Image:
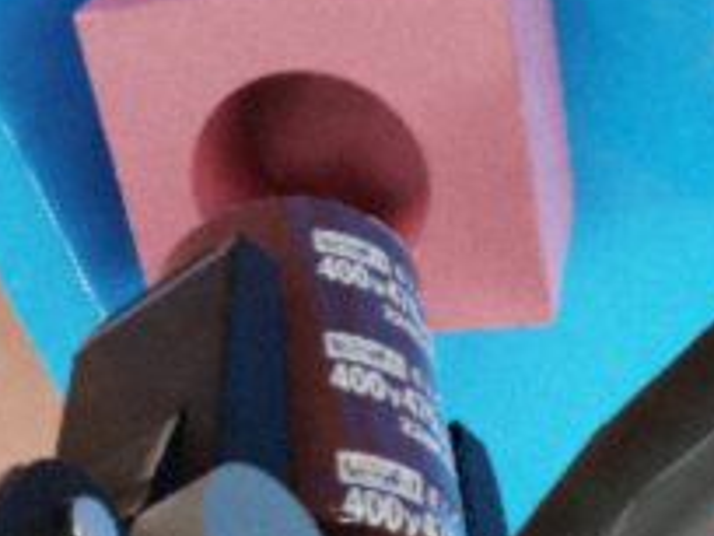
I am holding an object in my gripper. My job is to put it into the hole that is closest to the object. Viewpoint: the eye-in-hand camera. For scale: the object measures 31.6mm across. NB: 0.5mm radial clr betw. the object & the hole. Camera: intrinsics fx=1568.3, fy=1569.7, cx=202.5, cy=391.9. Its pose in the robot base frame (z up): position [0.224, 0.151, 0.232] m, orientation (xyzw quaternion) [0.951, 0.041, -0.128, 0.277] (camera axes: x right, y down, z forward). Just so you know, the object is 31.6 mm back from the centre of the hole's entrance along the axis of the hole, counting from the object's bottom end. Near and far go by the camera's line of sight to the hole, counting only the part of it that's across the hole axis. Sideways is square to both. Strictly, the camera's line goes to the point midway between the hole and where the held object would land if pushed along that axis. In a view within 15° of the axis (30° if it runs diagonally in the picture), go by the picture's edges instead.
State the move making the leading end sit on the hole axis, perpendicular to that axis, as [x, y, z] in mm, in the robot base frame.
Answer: [-4.1, -0.4, 0.0]
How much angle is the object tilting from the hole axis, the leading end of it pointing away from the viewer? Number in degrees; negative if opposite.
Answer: -6
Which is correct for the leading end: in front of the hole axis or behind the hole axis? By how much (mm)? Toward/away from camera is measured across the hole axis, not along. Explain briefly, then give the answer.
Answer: Leading end at (285, 300), hole at (308, 187)
Gap along the axis ≈ 31.6 mm
Pushed straight in, it lands at (338, 188)
Its miss has a component of 12.5 px toward the viewer
Scale that way ≈ 6.78 px/mm
Offset = 12.5 / 6.78 = 1.8 mm
Answer: In front, 1.8 mm
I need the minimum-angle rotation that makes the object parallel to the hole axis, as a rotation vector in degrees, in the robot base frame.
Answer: [-12, -16, 0]
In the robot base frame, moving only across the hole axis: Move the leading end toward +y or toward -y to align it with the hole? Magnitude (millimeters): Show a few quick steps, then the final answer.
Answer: Move to the right ≈ -3.6 mm, along [0.93, -0.36, 0.00]
Move away from the viewer ≈ 1.8 mm, along [-0.36, -0.93, 0.00]
y: -3.6 × -0.36 + 1.8 × -0.93 = -0.4 mm
Answer: -y, 0.4 mm
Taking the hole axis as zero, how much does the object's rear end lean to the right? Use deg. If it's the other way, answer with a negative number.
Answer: 20
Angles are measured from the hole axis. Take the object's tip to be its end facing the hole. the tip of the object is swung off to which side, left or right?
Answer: left
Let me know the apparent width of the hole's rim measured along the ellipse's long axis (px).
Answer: 244 px
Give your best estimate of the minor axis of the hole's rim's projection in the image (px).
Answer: 218 px
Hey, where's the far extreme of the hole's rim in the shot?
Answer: (262, 282)
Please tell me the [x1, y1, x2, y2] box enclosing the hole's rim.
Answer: [191, 71, 429, 295]
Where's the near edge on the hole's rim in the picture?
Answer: (358, 84)
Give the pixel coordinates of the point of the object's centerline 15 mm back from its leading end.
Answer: (292, 391)
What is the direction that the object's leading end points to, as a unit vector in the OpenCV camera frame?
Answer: [-0.02, -0.70, 0.71]
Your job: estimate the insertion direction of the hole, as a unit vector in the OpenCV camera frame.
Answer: [0.27, -0.52, 0.81]
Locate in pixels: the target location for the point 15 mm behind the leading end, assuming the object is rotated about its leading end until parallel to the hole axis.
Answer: (254, 365)
